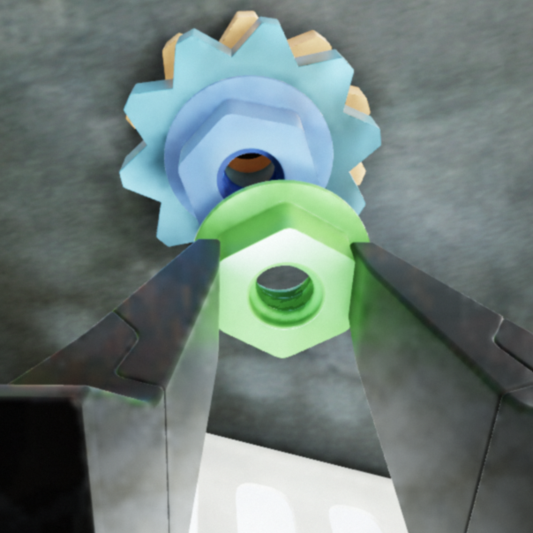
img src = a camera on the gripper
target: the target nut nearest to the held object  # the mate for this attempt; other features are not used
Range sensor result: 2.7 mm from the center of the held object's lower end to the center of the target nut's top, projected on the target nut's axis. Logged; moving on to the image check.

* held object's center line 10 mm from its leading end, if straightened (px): [284, 289]
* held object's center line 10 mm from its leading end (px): [284, 289]

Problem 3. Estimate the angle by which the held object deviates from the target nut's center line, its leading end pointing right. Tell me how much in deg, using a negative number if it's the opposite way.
-0.1
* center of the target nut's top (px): [250, 181]
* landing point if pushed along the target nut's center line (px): [279, 253]
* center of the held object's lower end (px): [280, 260]

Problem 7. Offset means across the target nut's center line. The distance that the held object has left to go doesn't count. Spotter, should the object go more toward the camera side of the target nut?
Yes

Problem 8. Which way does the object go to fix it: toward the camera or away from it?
Toward the camera, 15.9 mm.
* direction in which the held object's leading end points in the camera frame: [-0.01, -0.43, 0.90]
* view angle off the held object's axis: 31.0°
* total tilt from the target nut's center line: 0.3°
